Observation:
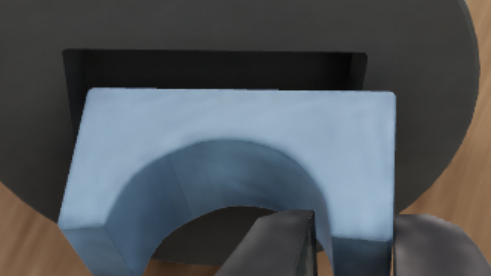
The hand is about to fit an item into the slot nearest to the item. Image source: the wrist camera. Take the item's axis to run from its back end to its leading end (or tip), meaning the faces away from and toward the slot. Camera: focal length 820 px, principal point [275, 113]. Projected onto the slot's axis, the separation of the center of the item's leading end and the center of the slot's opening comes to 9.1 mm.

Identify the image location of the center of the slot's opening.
[214, 106]
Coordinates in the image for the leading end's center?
[245, 127]
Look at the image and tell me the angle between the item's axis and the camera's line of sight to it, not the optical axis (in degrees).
58
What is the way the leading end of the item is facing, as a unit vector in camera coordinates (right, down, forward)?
[0.11, -0.83, 0.55]
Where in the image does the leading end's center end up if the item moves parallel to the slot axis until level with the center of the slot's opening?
[246, 99]
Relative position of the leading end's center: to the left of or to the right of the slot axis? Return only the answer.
right
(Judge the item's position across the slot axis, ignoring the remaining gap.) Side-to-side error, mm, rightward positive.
6.9 mm
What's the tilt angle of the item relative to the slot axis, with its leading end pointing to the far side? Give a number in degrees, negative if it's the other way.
-15
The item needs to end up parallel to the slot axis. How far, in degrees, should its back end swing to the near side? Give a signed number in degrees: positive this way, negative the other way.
15
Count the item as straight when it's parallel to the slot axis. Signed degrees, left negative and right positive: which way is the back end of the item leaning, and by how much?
-6°
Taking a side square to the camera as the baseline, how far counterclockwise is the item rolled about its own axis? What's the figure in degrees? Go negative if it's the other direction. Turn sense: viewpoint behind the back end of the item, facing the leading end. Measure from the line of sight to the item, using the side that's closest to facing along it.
14
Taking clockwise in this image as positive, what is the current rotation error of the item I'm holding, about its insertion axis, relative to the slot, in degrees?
-8°
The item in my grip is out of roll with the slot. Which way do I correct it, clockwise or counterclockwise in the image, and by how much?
Clockwise, by 8°.
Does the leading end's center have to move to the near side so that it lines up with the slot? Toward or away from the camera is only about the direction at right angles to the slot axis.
no
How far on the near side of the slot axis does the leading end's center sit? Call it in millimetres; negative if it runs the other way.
2.6
